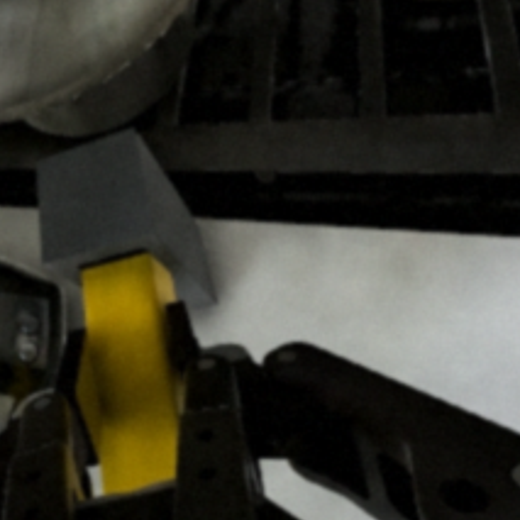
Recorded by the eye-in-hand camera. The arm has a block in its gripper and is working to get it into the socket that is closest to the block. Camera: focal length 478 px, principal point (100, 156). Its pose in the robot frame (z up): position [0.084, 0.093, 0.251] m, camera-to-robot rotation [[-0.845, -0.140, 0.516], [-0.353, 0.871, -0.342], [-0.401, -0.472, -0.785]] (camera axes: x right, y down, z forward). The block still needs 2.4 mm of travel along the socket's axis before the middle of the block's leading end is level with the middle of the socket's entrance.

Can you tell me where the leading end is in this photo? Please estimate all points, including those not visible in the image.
(127, 271)

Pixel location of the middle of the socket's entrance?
(122, 267)

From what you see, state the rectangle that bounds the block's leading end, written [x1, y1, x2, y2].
[80, 251, 170, 288]

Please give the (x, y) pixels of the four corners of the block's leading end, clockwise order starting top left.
(80, 269), (148, 251), (170, 272), (108, 288)

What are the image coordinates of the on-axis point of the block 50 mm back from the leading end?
(150, 421)

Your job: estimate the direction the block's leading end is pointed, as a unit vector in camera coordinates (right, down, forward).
[-0.12, -0.83, 0.55]

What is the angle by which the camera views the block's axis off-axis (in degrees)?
70.4°

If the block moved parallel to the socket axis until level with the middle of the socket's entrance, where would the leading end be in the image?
(126, 265)

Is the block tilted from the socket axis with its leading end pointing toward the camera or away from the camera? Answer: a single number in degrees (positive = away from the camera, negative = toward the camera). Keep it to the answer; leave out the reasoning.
-0.1

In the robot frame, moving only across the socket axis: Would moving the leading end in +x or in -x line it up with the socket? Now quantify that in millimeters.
+x, 1.8 mm

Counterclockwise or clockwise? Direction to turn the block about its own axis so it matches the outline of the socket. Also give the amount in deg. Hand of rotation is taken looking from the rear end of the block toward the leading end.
Clockwise, 0.1°

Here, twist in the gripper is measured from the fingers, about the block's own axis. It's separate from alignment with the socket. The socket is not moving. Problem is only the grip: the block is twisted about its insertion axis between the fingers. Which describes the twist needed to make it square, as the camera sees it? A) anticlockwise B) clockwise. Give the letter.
B

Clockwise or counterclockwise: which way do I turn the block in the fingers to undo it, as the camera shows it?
clockwise

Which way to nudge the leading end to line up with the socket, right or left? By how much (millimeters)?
Left, 1.5 mm

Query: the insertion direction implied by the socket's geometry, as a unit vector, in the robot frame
[0.50, -0.87, 0.00]

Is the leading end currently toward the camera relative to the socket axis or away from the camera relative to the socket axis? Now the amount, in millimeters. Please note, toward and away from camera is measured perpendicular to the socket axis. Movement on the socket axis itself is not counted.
Hard to tell from this view: probably between 10.0 mm toward and 1.0 mm away. I'd look again from closer, or from another side.

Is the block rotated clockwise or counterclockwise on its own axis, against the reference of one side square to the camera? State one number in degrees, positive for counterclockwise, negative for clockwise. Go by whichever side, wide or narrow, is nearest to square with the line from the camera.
+17.9
